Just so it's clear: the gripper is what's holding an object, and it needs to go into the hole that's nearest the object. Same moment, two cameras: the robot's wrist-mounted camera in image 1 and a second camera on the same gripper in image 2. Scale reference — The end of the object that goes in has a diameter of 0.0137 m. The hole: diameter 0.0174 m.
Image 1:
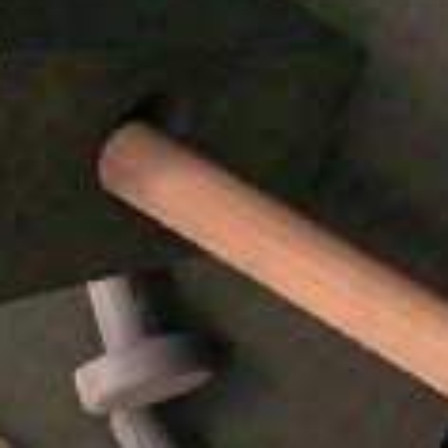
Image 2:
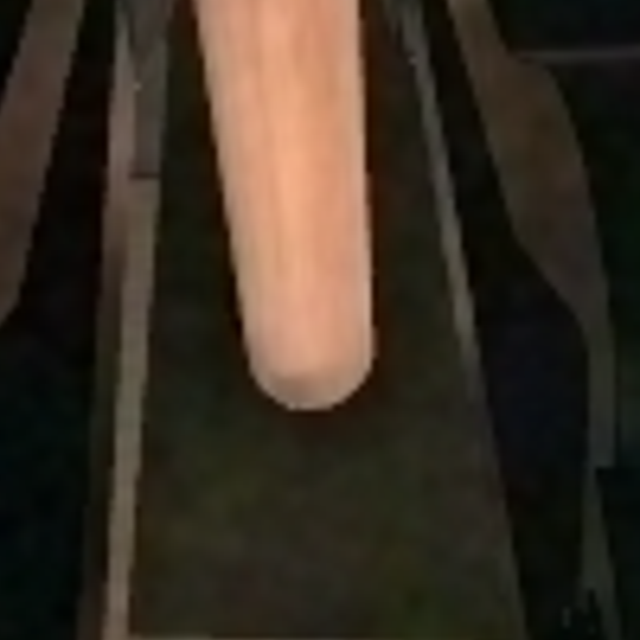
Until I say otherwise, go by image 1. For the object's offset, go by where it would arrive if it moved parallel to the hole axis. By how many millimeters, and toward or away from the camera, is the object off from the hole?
6.7 mm toward the camera.
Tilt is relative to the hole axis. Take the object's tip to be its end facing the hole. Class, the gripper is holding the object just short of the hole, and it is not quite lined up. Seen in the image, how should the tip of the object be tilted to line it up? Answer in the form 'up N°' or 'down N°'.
up 7°
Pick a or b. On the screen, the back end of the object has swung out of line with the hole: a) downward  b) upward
b
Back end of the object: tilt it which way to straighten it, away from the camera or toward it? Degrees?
Toward the camera, 4°
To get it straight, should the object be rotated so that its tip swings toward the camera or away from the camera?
Away from the camera
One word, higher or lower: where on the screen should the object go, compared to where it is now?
higher
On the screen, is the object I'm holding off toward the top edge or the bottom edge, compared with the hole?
bottom
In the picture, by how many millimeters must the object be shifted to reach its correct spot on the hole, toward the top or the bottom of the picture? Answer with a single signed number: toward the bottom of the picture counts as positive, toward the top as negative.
-5.6 mm
